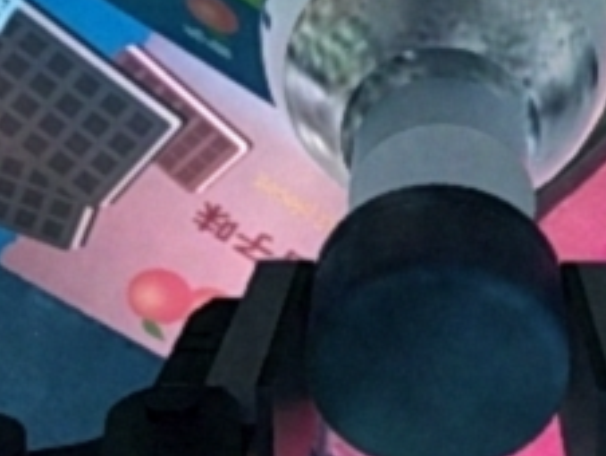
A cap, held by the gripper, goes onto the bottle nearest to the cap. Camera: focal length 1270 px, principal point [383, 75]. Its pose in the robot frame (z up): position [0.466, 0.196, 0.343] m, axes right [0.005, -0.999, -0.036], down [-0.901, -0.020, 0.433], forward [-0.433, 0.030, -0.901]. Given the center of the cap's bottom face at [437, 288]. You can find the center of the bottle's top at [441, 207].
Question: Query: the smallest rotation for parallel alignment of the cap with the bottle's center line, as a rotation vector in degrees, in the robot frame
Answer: [1, 0, 0]
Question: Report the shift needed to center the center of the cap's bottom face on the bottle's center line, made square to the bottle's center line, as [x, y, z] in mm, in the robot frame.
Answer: [-1.6, -0.6, 0.0]
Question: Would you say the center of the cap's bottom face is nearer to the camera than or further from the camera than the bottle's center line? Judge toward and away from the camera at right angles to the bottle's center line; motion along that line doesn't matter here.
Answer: Nearer
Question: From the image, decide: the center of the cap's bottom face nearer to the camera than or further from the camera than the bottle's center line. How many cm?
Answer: 0.17 cm nearer
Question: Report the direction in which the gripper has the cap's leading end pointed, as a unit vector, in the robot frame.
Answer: [0.01, -0.01, -1.00]
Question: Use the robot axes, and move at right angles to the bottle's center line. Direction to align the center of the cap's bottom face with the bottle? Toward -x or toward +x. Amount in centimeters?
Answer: 0.16 cm -x
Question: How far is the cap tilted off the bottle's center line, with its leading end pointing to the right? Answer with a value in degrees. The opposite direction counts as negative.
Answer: 1
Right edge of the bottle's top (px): [536, 206]
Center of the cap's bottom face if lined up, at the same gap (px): [442, 299]
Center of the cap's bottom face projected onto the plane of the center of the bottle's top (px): [437, 197]
